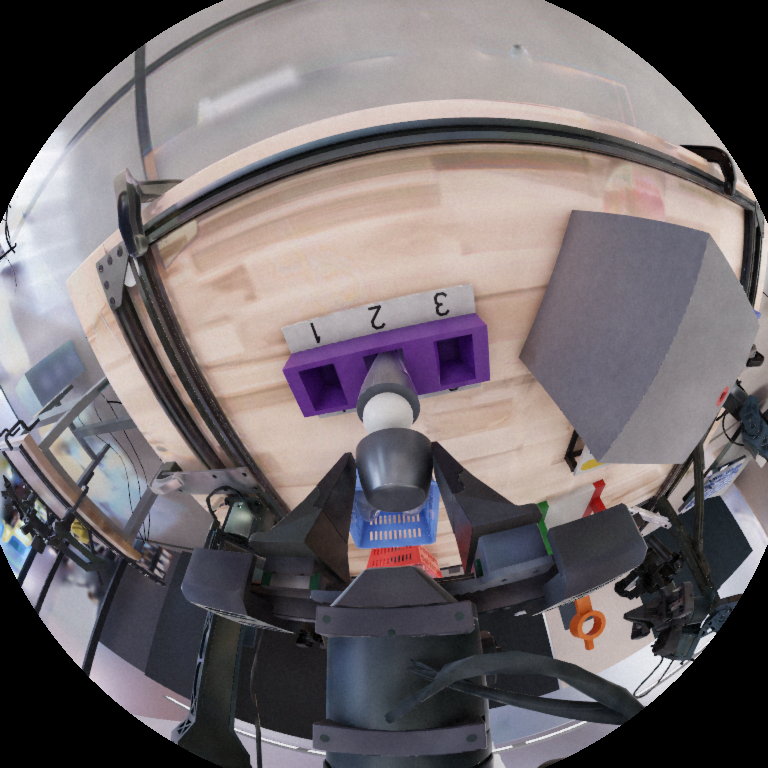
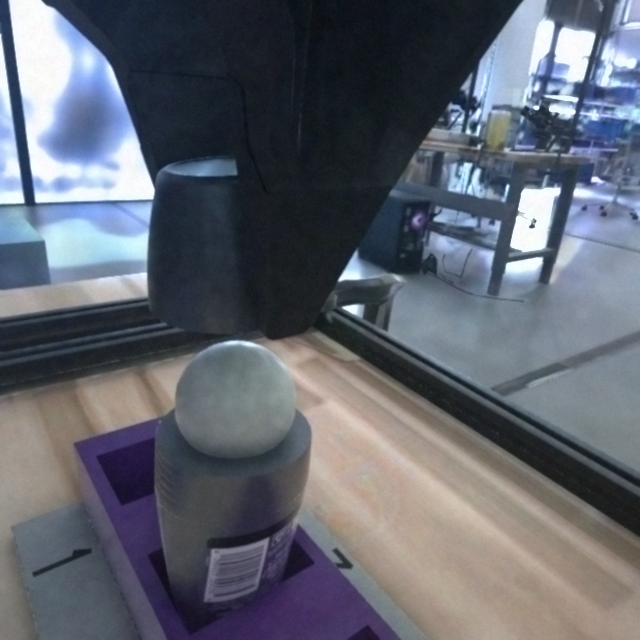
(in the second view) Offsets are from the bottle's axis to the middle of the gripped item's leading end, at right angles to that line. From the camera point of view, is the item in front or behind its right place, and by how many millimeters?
In front, 2.8 mm
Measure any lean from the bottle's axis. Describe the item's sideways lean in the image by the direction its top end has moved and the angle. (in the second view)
Left, 6°
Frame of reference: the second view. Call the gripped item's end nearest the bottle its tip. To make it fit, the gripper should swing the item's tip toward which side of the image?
Left
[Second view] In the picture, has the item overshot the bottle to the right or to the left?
It has overshot to the right.
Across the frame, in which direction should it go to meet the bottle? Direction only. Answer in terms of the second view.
left
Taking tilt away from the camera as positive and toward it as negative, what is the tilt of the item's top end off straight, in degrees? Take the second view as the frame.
-2°
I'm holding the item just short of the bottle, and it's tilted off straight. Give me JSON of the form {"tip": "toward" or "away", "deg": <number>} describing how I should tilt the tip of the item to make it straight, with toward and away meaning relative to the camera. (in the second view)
{"tip": "toward", "deg": 2}
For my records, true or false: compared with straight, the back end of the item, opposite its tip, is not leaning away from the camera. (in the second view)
True
